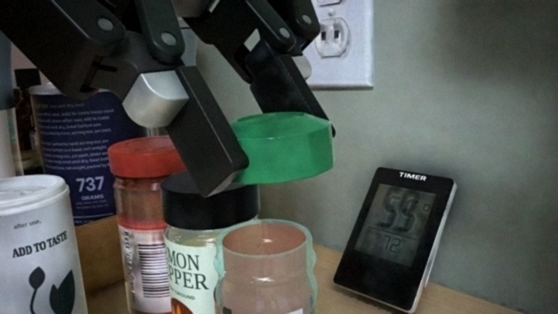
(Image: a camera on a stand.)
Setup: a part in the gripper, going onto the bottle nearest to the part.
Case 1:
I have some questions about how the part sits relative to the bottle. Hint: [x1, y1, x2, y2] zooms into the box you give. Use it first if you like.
[180, 80, 380, 280]
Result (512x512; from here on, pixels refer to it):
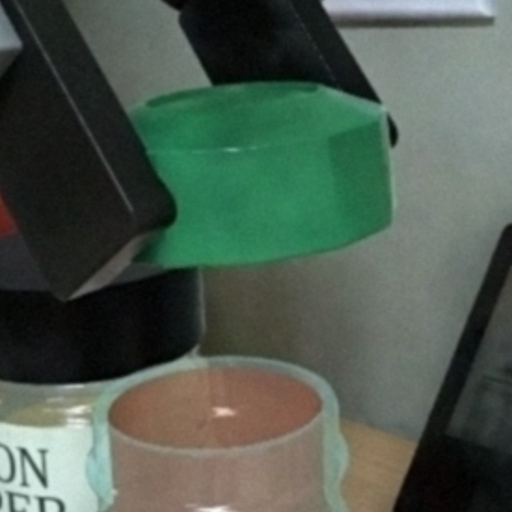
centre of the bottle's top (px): (214, 400)
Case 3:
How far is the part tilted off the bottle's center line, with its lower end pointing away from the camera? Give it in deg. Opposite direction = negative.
-1.3
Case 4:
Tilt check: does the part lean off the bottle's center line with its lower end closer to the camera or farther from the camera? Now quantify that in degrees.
closer, 1.3 degrees
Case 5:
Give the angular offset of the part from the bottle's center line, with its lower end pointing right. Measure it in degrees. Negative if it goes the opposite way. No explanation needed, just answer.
3.0
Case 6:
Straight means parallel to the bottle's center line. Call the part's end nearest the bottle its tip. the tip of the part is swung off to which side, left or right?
right
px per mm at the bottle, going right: 7.0
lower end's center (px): (244, 224)
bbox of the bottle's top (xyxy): [90, 355, 336, 454]
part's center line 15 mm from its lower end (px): (233, 114)
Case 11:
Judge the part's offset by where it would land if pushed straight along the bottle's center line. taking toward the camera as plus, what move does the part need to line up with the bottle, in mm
-3.1 mm
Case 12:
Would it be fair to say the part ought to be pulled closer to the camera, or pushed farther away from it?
pushed
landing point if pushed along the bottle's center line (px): (251, 407)
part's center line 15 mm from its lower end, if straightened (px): (239, 114)
